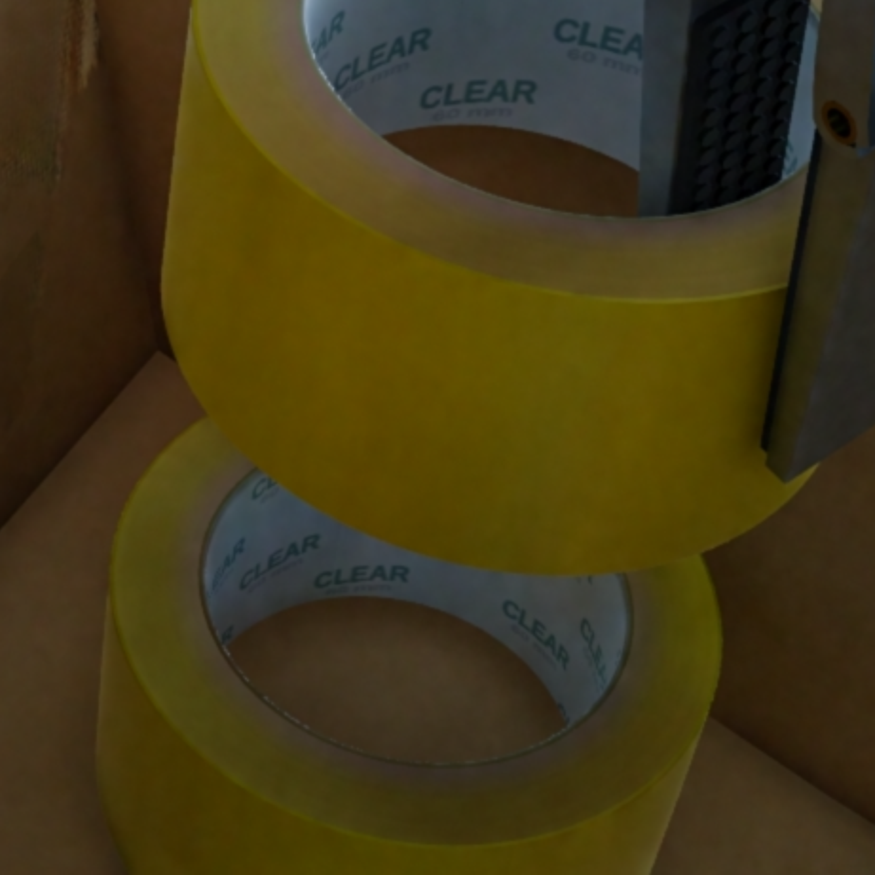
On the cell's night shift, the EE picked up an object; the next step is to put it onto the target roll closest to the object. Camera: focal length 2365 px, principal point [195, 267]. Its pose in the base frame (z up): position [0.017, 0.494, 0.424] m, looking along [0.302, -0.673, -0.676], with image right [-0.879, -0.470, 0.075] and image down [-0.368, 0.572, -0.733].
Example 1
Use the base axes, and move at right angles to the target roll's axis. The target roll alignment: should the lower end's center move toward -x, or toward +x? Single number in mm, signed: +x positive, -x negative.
5.0
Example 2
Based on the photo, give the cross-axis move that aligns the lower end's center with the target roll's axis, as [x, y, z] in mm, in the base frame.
[5.0, -2.0, 0.0]
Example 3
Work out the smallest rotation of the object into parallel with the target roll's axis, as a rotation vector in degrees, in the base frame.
[1, 1, 0]
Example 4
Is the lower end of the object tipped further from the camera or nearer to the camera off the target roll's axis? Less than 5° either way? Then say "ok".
ok
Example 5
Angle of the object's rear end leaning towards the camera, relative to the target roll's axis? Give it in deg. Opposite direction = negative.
1
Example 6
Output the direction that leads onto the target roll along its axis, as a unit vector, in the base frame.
[0.00, 0.00, -1.00]
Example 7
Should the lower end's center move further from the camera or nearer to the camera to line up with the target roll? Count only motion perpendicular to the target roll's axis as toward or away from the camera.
further
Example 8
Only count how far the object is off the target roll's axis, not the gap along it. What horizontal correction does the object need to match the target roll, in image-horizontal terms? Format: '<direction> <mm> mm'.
left 4.4 mm
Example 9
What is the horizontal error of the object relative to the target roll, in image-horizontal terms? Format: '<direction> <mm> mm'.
right 4.4 mm
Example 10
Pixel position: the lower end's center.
[501, 308]
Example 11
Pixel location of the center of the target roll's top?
[416, 586]
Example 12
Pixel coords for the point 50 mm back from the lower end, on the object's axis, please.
[557, 86]
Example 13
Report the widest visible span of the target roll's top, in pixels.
622 px
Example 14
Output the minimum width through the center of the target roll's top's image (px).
470 px
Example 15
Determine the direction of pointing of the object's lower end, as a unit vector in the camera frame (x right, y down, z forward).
[-0.09, 0.72, 0.69]
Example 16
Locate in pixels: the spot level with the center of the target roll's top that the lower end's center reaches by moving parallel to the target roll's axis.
[435, 602]
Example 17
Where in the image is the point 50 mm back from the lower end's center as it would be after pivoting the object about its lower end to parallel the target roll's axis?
[552, 82]
